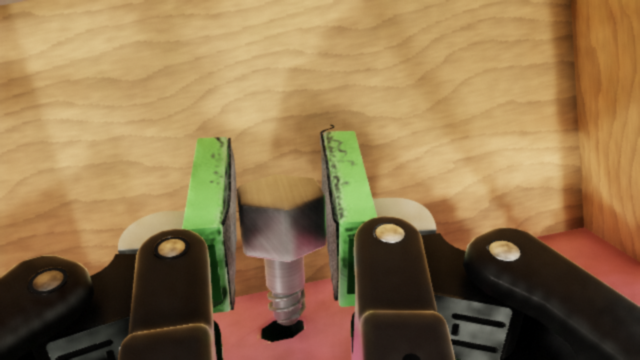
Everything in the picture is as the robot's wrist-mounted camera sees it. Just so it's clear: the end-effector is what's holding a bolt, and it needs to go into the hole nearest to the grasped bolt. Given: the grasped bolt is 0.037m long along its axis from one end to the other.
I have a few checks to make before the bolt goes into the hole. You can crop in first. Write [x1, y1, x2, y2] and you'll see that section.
[190, 170, 380, 360]
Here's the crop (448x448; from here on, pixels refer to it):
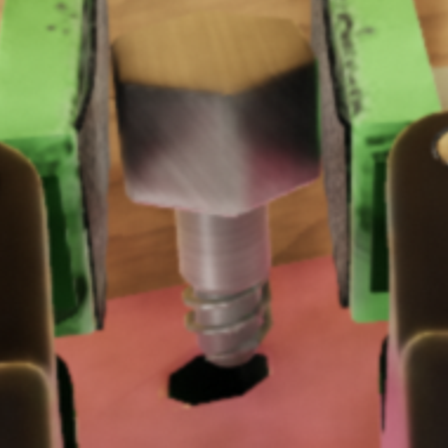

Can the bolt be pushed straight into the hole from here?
No. Tilt the bolt's tail end 7.3° left and 7.2° away from the camera, pivoting on its leading end. Move the bolt 0.002 m left and 0.001 m away from the camera. Then guide it straight in.
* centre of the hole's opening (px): (216, 370)
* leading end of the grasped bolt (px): (230, 354)
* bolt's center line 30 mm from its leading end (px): (215, 108)
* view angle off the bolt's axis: 54.9°
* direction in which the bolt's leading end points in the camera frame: [0.03, 0.93, 0.36]
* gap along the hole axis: 0.002 m
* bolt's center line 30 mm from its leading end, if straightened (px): (175, 101)
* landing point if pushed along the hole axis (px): (233, 369)
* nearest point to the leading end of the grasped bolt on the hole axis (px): (213, 355)
